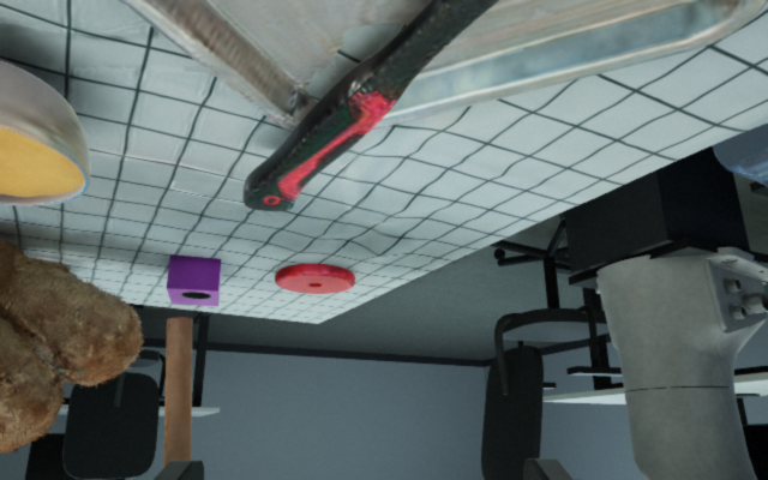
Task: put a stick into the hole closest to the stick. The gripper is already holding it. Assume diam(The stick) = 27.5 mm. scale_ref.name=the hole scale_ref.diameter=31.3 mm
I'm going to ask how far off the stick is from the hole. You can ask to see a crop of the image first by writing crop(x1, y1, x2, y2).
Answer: crop(90, 250, 230, 390)
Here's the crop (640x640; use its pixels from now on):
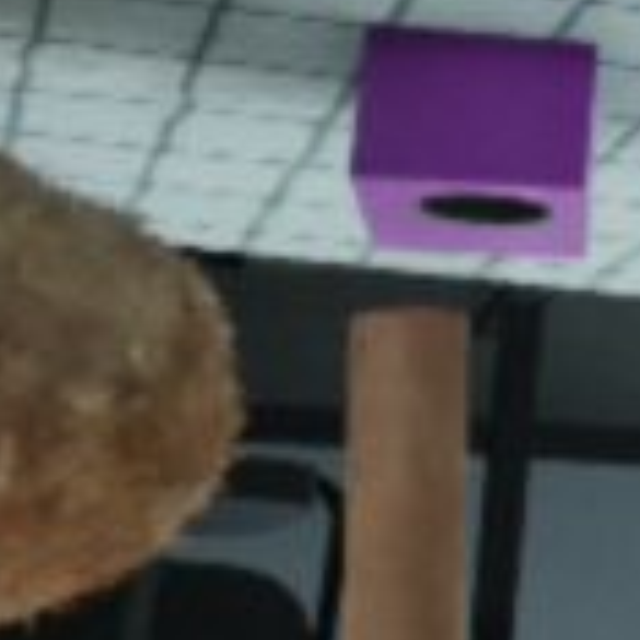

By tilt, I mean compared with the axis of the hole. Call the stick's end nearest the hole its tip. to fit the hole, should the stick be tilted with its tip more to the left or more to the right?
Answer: right

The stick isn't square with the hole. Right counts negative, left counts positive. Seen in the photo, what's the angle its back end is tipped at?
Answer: -5°

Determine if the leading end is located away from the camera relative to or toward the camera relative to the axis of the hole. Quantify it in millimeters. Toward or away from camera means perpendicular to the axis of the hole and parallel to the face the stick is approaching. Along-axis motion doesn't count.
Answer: Can't tell exactly from this view: probably between 8.0 mm away and 33.0 mm away. I'd look again from closer, or from another side.

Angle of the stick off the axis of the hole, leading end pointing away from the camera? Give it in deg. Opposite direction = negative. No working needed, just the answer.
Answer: -3

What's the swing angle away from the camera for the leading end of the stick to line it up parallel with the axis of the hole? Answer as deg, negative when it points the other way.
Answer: 3

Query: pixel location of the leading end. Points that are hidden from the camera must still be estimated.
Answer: (409, 315)

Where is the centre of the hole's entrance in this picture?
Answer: (485, 209)

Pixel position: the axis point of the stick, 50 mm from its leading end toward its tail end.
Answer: (405, 520)

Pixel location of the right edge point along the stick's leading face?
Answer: (467, 313)

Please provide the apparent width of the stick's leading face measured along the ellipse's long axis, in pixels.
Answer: 117 px

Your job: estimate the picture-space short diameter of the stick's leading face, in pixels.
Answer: 15 px

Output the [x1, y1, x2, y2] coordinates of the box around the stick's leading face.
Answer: [350, 307, 467, 322]

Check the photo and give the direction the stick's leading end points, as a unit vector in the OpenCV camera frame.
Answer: [-0.07, -0.97, 0.25]

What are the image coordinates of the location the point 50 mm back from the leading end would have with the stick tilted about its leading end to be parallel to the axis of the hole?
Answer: (386, 519)

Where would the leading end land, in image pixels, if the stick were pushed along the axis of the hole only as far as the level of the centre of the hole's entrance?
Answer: (420, 215)
